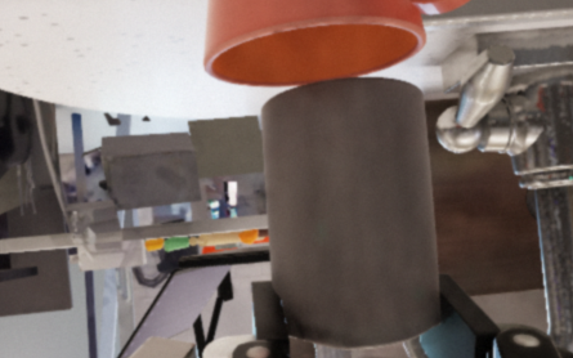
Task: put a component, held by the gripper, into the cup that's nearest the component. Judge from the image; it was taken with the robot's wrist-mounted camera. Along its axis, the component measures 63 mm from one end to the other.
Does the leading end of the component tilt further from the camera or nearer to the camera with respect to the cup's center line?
Further
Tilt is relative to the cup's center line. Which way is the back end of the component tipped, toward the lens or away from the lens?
Toward the lens
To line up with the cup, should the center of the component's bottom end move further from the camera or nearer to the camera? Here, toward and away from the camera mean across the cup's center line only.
Nearer
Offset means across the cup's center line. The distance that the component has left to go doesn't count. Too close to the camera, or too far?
Too far.
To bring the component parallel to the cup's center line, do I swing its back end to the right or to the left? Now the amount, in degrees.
Right, 1°
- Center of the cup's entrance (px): (313, 59)
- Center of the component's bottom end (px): (340, 104)
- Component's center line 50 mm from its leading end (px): (355, 291)
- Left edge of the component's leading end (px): (261, 112)
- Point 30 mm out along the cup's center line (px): (324, 172)
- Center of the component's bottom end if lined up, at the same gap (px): (317, 104)
